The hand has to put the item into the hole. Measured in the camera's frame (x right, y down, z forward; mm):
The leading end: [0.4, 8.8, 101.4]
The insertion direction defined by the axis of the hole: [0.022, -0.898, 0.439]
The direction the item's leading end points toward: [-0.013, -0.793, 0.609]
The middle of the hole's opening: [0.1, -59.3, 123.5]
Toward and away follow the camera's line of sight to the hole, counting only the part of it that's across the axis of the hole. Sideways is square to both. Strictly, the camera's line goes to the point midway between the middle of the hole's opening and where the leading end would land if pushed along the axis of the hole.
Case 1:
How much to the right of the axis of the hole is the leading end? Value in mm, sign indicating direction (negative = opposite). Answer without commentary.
2.0
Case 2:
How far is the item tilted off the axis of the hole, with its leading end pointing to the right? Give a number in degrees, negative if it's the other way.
-2
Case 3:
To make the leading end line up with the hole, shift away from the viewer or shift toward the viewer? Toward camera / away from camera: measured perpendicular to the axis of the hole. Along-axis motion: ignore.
toward
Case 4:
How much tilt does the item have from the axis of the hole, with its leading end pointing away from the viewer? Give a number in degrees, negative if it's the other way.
12
